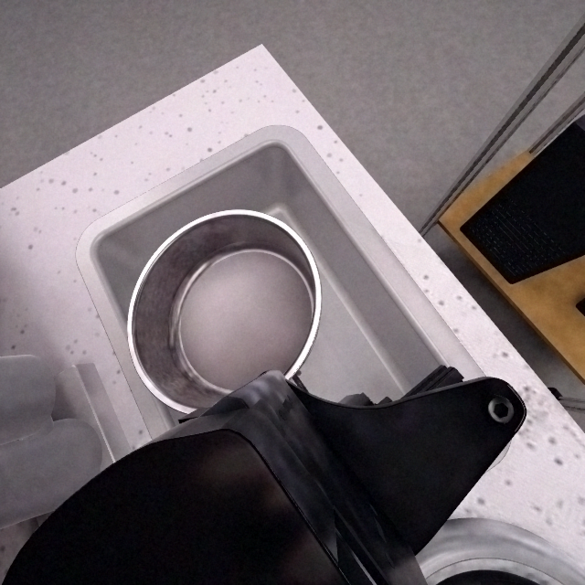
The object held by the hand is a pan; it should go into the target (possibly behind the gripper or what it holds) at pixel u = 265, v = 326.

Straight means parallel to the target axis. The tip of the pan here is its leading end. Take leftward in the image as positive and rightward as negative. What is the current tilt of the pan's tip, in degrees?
-11.2°
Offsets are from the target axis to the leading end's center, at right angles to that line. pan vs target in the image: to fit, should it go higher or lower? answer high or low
low
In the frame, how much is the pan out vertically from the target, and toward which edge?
2.2 mm, toward the top edge
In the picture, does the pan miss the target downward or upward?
It misses upward in the picture.
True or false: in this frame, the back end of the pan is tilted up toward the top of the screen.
True
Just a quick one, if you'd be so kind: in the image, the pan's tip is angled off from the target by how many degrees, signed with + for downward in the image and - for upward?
+3.9°
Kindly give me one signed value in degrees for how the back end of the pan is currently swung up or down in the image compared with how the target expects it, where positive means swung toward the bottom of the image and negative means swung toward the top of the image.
-3.9°
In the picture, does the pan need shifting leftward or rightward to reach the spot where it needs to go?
It needs shifting rightward.
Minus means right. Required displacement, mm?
-8.7 mm
